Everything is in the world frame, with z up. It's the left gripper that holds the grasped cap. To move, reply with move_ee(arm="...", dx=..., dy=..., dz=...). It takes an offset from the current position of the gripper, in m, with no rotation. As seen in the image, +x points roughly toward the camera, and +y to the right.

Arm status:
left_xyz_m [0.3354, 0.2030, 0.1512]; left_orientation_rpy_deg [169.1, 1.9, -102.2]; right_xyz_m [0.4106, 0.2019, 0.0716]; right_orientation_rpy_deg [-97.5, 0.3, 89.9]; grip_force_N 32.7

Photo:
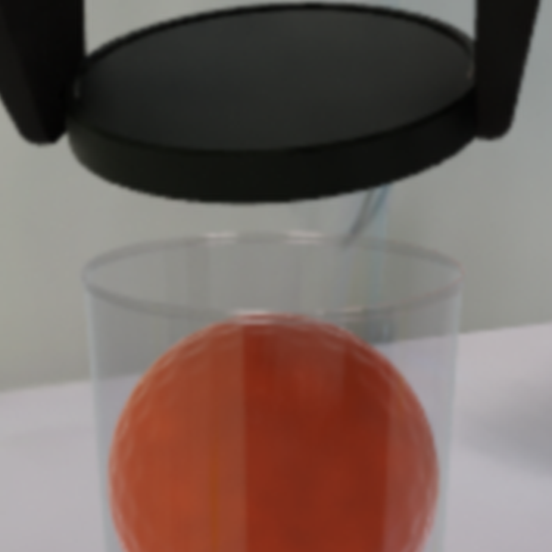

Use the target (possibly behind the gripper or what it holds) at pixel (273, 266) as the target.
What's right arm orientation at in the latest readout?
[-97.5, 0.3, 89.9]
